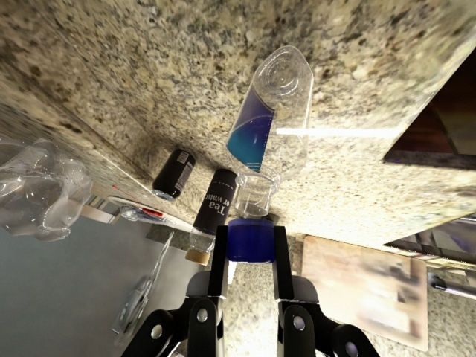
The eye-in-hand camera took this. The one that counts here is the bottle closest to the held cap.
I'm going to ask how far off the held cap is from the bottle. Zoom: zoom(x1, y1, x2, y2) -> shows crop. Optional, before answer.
zoom(190, 180, 290, 280)
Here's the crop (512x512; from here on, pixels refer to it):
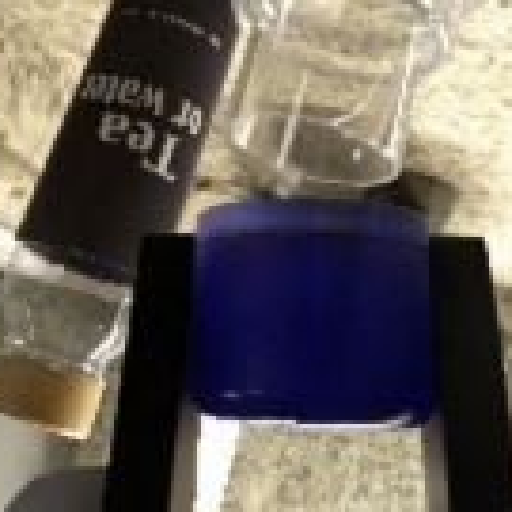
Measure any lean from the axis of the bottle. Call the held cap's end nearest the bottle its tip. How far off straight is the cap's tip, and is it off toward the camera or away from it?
3°, toward the camera
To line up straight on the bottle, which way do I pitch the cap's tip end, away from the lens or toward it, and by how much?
Away from the lens, 3°
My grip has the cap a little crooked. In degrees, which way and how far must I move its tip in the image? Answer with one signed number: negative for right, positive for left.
-13°
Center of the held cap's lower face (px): (312, 222)
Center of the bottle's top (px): (309, 149)
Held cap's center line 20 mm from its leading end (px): (311, 392)
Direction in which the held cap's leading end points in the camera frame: [0.04, -0.89, 0.45]
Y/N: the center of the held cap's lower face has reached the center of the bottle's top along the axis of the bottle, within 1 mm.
No
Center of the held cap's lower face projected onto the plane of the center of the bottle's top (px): (327, 154)
